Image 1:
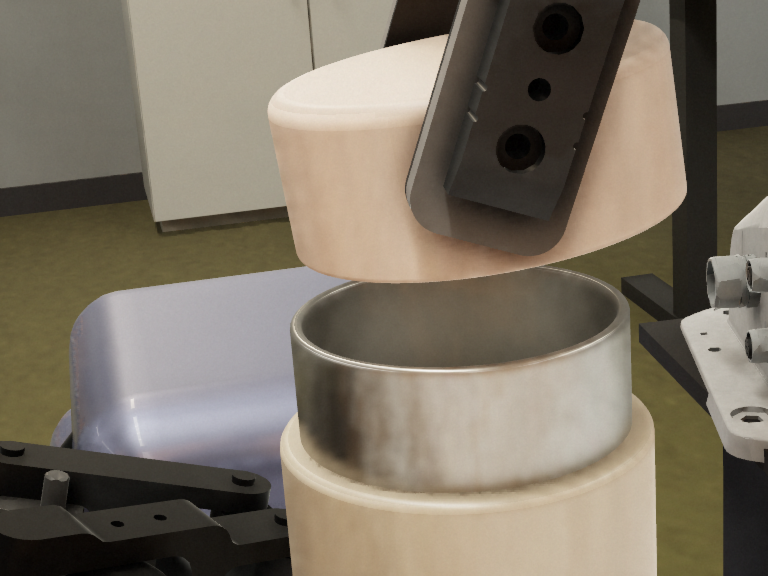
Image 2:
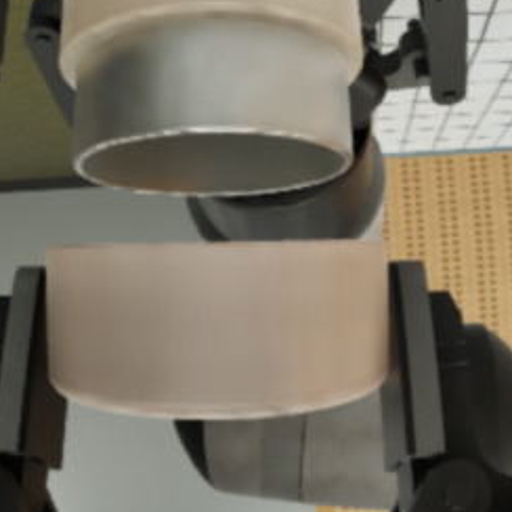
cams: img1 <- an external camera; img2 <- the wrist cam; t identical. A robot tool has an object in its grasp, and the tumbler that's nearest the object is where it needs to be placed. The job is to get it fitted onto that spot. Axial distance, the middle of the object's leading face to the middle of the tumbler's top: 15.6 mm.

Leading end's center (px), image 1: (489, 216)
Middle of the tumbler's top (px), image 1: (458, 309)
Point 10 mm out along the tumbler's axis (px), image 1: (454, 251)
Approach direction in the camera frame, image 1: [0.07, 0.95, 0.30]
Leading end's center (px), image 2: (216, 244)
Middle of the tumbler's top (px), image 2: (213, 170)
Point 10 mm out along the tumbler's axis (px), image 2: (213, 219)
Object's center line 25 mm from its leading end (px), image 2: (218, 375)
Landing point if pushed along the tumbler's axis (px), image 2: (215, 163)
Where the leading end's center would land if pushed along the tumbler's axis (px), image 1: (493, 307)

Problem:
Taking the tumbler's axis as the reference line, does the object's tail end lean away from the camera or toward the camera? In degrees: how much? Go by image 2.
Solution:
Away, 6 degrees

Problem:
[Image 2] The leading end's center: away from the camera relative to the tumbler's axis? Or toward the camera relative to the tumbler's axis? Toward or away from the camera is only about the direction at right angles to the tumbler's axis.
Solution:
Toward

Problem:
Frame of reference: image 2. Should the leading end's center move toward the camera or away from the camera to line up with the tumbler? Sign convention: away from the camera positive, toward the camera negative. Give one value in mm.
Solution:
+5.9
